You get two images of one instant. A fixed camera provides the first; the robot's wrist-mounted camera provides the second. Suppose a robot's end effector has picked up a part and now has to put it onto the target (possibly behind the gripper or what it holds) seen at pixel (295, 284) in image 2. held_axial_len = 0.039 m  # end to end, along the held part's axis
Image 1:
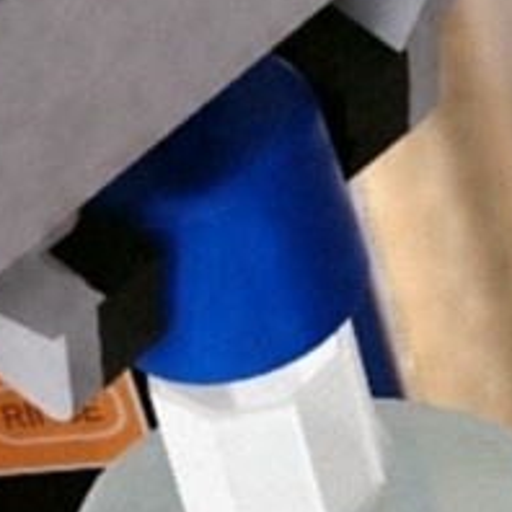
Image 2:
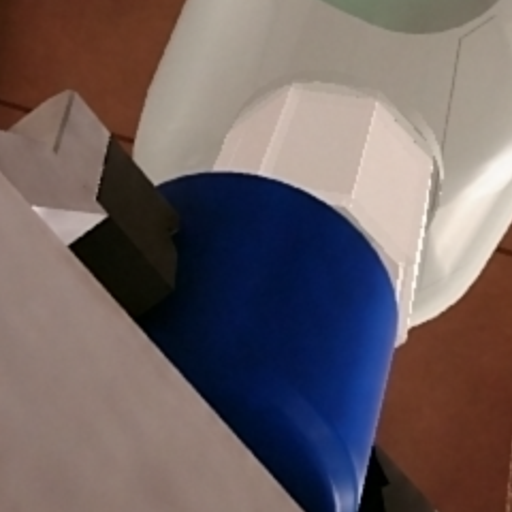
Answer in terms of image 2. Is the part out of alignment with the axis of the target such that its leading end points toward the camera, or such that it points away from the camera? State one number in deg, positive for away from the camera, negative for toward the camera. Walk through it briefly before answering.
If it were straight, the part would be seen about 37° from end-on
It's seen about 41° from end-on
Its back end leans 41 - 37 = 4° away from the camera, so its leading end points toward the camera
Answer: -4
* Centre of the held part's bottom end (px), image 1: [242, 296]
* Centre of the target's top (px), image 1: [247, 344]
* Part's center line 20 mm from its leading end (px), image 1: [190, 157]
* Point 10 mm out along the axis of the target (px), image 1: [228, 276]
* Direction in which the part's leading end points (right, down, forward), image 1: [0.26, 0.75, 0.61]
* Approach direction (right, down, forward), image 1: [0.19, 0.74, 0.64]
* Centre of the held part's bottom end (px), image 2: [247, 294]
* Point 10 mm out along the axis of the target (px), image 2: [276, 347]
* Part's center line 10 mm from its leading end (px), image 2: [221, 364]
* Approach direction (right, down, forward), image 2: [0.23, -0.43, 0.87]
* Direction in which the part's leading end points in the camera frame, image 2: [0.26, -0.49, 0.83]
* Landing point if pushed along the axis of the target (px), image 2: [254, 275]
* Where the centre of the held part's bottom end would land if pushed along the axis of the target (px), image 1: [248, 318]
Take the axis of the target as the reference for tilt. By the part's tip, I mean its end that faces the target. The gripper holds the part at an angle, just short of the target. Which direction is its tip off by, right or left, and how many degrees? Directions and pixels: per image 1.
Right, 4 degrees
